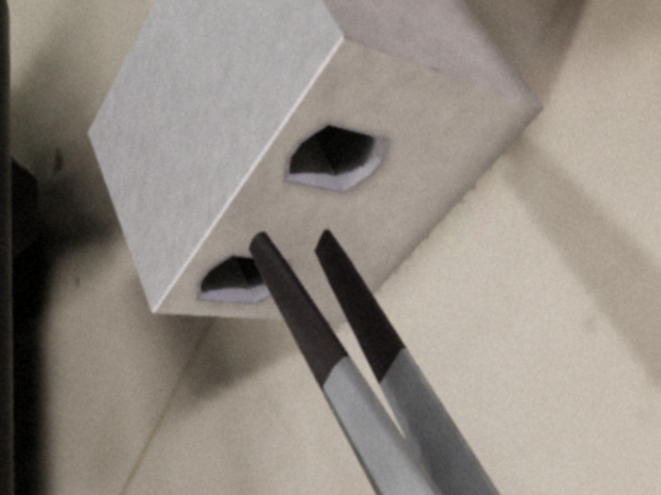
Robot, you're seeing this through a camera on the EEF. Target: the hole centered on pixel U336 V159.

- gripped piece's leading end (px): (290, 241)
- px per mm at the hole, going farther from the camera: 3.3
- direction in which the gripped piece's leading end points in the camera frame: [-0.43, -0.73, 0.53]
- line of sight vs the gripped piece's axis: 52 degrees
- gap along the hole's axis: 12.6 mm
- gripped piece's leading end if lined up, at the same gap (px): (364, 209)
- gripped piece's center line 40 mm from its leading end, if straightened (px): (383, 434)
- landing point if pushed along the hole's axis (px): (266, 190)
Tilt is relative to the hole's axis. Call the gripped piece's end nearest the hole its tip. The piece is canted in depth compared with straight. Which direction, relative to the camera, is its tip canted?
Away from the camera
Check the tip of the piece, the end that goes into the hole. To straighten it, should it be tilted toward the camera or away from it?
Toward the camera
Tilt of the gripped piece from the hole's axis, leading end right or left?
left
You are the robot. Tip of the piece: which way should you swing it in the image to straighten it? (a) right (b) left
a
